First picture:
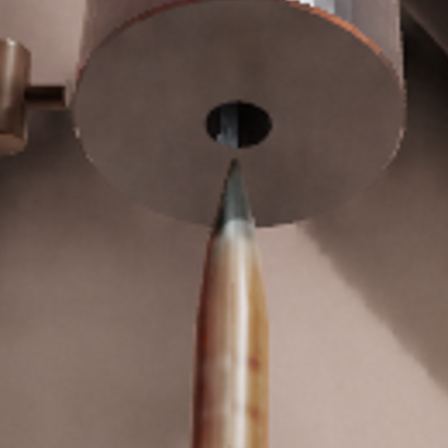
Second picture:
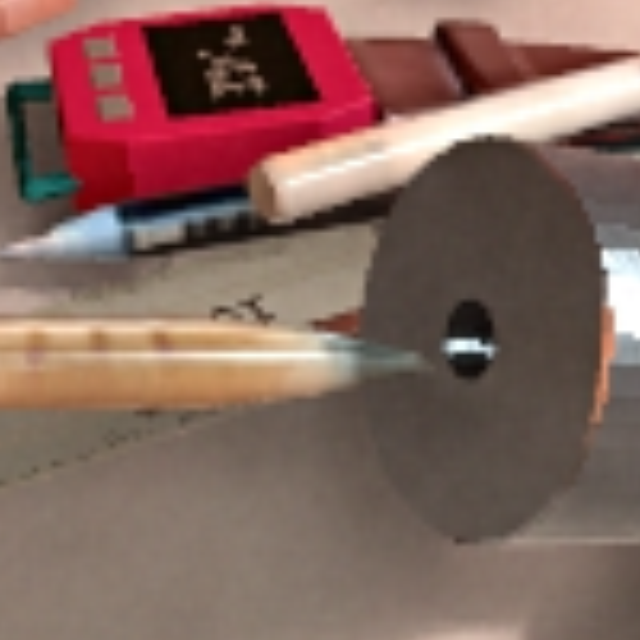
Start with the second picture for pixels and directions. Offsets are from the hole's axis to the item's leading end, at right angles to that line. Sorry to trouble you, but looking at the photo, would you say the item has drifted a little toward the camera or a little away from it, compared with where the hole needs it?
away
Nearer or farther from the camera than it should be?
farther
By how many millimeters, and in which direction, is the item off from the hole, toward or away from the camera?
2 mm away from the camera
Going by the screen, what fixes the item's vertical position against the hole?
Bring it higher
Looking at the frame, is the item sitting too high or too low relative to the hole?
Too low
